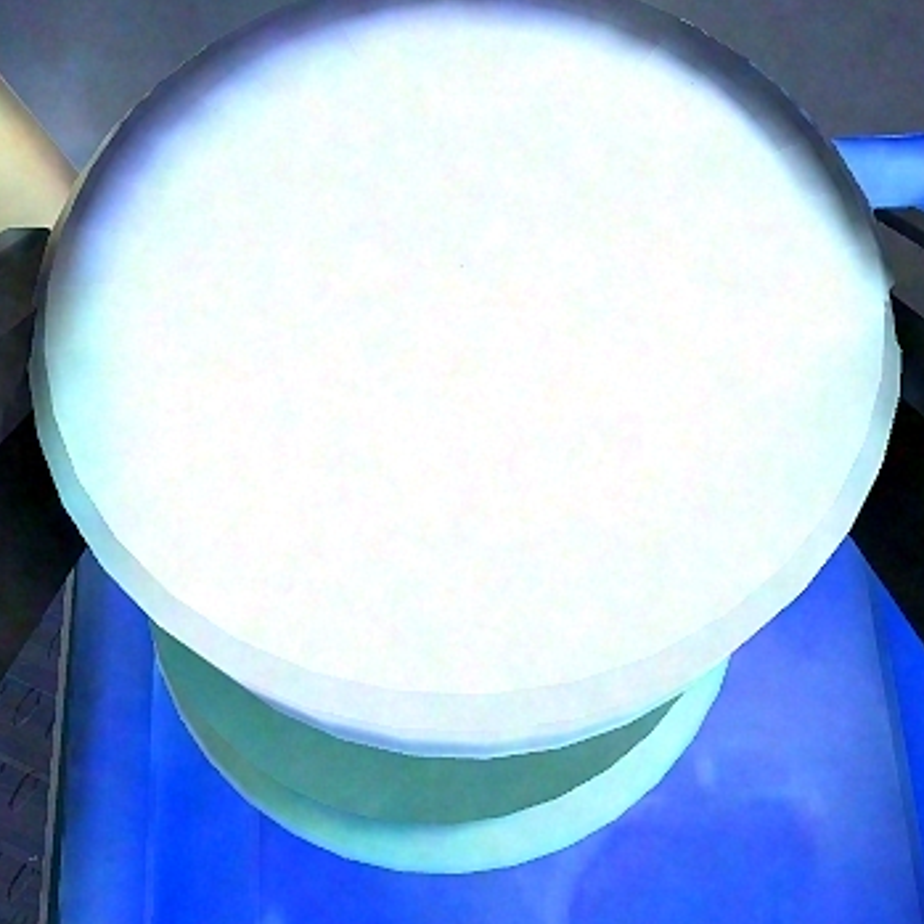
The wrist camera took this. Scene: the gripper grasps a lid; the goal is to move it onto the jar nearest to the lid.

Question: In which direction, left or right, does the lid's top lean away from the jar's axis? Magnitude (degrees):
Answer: 0 degrees
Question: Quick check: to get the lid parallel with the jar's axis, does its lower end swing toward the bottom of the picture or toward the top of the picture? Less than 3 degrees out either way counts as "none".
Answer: up
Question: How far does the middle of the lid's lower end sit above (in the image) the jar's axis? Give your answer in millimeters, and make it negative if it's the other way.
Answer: +9.4
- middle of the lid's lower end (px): (464, 381)
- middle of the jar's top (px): (435, 499)
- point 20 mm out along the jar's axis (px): (426, 456)
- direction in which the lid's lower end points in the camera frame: [0.02, 0.43, 0.90]
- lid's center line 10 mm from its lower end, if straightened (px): (463, 346)
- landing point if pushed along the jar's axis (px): (465, 410)
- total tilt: 9 degrees
